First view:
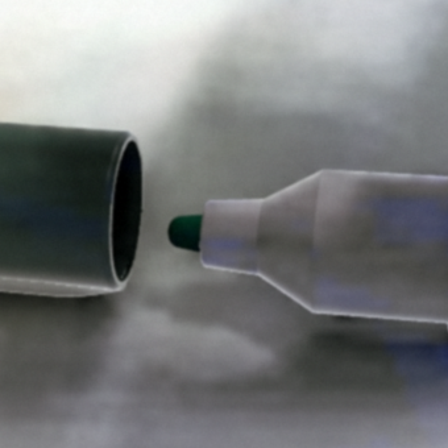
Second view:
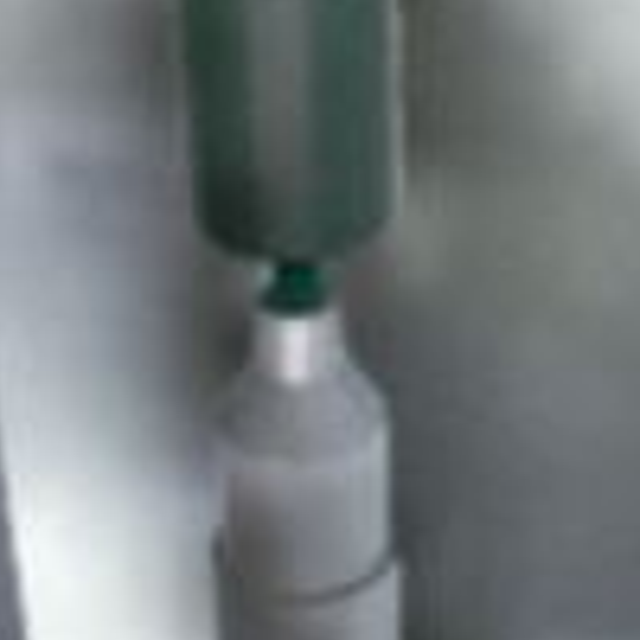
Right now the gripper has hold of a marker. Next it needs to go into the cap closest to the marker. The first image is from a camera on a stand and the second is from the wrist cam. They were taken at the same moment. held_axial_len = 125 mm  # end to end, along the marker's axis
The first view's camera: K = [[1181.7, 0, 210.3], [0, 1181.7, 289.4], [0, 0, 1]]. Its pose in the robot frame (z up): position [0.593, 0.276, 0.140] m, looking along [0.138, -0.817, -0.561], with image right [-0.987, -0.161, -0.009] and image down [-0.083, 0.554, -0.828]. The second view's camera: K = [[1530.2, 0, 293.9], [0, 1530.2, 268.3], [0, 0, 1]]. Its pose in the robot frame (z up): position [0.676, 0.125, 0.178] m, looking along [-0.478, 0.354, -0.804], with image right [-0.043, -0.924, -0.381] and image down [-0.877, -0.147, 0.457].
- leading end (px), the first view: [168, 230]
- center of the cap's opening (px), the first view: [127, 211]
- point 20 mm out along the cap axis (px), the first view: [314, 226]
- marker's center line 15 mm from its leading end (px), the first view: [308, 240]
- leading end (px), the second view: [295, 254]
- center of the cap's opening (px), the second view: [295, 214]
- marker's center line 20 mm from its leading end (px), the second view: [300, 452]
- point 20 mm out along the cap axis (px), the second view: [305, 418]
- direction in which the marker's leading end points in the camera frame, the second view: [-0.02, -0.88, -0.47]
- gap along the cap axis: 5 mm
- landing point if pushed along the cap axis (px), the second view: [292, 205]
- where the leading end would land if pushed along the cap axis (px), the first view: [126, 227]
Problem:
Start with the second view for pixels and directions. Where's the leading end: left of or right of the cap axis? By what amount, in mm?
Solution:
0 mm
